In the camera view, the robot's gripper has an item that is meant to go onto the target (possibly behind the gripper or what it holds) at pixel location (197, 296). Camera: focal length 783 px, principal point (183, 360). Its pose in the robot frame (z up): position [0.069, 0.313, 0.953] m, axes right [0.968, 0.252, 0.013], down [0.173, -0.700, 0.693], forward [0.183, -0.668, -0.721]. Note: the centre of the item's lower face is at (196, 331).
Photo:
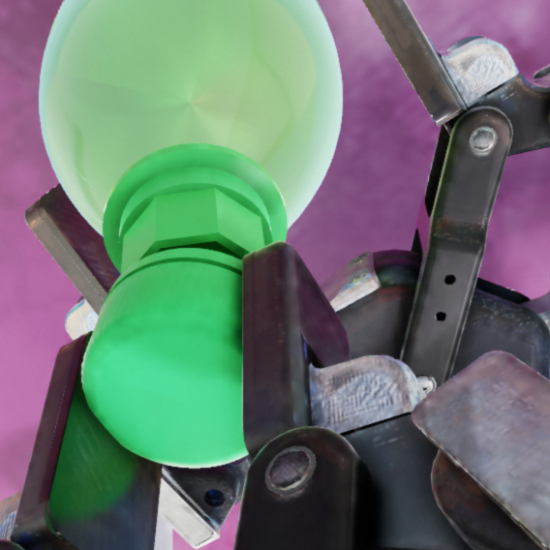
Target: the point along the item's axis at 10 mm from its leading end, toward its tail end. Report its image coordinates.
(187, 371)
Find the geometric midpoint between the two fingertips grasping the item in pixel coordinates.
(200, 332)
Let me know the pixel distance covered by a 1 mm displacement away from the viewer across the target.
4.9
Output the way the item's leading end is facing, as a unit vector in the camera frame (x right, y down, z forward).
[0.15, -0.61, 0.78]
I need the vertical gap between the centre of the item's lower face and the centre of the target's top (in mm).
5.2
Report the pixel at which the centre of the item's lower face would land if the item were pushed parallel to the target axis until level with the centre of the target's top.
(195, 309)
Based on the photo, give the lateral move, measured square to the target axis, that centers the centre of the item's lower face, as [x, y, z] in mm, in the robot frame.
[-0.4, 2.6, 0.0]
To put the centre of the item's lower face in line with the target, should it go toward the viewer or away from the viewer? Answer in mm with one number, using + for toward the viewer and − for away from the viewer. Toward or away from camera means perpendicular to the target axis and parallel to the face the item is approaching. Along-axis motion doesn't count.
+2.6
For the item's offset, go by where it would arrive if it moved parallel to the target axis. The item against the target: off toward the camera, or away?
away
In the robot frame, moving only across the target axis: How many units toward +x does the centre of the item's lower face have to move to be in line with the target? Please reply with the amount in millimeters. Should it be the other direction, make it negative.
-0.4
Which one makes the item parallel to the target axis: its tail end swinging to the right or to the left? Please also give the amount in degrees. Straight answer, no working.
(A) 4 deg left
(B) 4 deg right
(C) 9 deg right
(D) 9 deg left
C
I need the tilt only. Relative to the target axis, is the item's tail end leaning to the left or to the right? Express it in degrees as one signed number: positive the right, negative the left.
-9
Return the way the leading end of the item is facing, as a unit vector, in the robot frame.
[0.18, -0.06, -0.98]
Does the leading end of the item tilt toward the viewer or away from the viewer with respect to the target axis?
away
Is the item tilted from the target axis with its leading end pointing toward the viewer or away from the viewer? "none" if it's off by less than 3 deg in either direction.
away
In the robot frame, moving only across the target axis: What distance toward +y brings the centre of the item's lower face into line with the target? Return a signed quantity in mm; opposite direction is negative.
+2.6
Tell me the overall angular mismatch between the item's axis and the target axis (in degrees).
11
